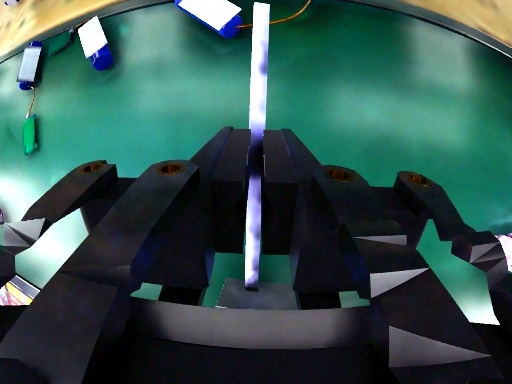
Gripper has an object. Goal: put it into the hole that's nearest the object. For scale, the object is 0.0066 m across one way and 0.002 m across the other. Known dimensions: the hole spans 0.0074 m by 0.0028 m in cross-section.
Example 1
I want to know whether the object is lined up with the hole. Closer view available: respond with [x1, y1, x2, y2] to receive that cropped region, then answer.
[210, 240, 310, 340]
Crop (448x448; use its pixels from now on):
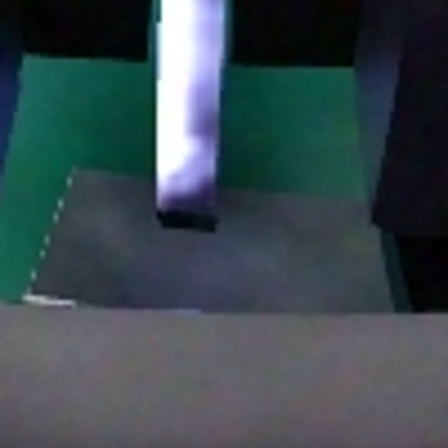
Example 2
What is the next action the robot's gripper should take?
Swing the object's back end 4° toward the camera, pivoting on its leading end. Turn it 22° clockwise, as seen from its back end. Then push it straight in.
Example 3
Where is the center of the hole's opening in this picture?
(186, 221)
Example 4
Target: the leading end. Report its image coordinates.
(185, 204)
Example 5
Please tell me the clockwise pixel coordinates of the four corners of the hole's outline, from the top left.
(158, 210), (218, 217), (215, 232), (154, 225)
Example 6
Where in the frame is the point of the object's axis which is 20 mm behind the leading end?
(190, 66)
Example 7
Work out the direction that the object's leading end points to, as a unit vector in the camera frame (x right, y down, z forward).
[-0.04, 0.95, 0.30]
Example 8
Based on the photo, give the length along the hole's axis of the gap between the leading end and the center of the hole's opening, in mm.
2.7 mm
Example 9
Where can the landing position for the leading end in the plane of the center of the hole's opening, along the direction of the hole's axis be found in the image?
(185, 220)
